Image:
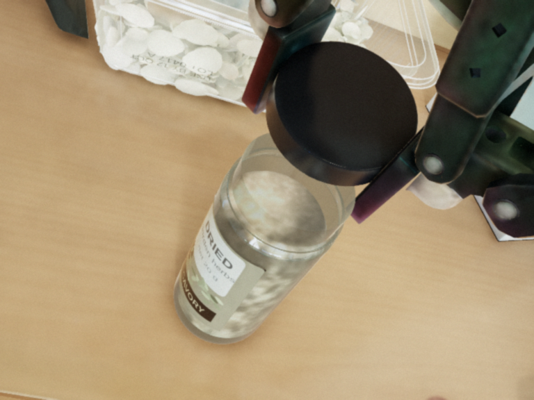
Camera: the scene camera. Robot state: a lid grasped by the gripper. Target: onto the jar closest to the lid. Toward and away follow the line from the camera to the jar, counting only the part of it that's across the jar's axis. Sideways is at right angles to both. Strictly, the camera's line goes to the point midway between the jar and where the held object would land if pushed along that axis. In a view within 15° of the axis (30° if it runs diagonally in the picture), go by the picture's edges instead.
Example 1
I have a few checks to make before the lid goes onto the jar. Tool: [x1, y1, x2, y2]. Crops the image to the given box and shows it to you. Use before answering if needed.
[160, 20, 450, 310]
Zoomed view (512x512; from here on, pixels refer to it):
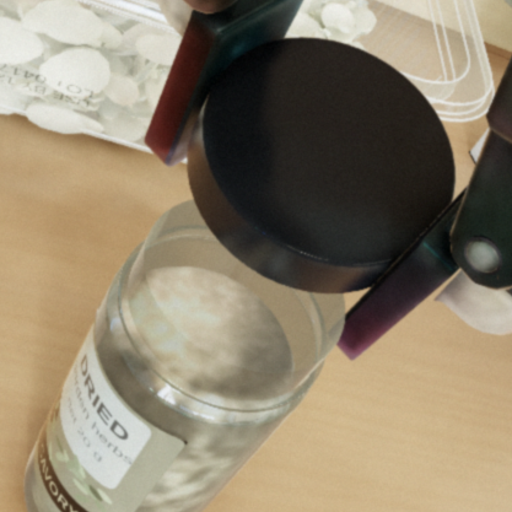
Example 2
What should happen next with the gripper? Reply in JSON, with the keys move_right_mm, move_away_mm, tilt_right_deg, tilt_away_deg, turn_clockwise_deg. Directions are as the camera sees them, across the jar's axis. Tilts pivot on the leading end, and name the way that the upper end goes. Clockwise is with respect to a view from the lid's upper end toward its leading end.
{"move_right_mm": 0.5, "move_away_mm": -19.6, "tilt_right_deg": -1, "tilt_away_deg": 15, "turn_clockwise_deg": 0}
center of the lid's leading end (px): [310, 178]
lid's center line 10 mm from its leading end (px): [331, 146]
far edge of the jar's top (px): [287, 219]
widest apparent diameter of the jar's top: 218 px
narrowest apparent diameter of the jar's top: 154 px
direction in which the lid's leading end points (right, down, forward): [-0.23, 0.38, 0.90]
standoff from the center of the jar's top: 8.8 mm
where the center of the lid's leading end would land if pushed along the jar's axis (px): [288, 212]
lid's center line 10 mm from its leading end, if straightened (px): [337, 136]
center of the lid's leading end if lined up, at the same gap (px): [269, 245]
